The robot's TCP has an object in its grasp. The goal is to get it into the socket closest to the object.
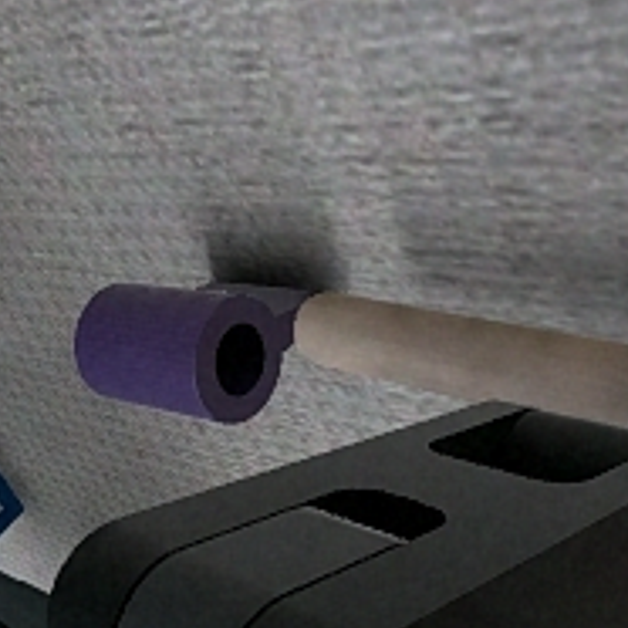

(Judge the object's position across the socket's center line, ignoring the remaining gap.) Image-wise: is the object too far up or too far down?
Too far up
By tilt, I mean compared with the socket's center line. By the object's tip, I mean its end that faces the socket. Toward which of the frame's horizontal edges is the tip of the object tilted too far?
Toward the top edge
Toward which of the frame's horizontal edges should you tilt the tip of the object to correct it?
Toward the bottom edge
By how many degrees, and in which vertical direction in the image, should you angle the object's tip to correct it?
3° down
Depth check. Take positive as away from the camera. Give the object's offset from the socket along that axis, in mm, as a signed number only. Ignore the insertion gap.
-2.4
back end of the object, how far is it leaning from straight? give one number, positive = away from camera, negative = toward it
-4°
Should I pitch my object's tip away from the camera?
No.
